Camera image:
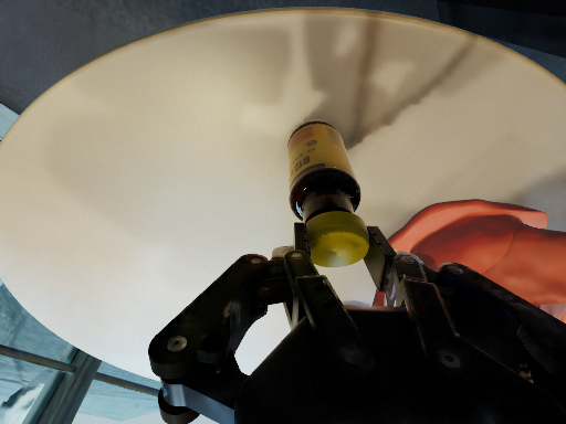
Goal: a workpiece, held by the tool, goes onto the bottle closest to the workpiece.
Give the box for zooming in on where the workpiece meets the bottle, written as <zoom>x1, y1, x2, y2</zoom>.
<zoom>250, 170, 370, 290</zoom>
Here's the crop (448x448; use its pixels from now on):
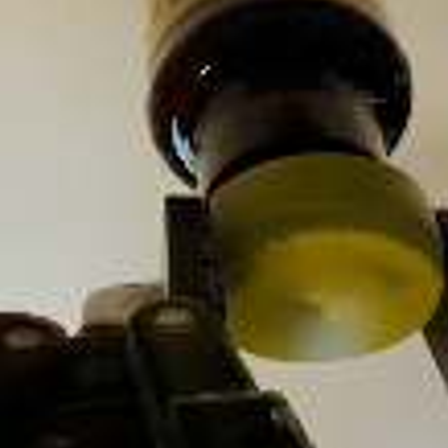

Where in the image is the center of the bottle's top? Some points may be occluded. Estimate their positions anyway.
[298, 210]

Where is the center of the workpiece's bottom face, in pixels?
[311, 231]

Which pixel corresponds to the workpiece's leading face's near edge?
[297, 155]

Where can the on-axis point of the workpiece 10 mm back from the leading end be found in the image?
[318, 281]

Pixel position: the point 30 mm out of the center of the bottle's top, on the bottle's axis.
[323, 355]

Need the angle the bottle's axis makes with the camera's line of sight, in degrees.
46

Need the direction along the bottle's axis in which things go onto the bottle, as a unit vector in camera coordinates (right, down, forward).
[0.00, -0.66, 0.75]

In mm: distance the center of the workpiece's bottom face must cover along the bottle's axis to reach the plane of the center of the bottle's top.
2.6 mm

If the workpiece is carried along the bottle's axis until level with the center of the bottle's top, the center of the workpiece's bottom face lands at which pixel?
[309, 220]

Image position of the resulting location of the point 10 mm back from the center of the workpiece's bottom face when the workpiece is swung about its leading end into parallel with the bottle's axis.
[319, 276]

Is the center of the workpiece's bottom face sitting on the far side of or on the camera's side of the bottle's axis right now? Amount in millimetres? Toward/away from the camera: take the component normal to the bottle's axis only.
3.0 mm to the far side

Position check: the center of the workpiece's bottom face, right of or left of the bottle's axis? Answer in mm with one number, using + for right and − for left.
1.5

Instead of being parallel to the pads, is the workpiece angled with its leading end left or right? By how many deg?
1 deg left

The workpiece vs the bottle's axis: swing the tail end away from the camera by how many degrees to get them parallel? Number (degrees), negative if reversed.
-7

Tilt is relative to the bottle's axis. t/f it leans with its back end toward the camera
false
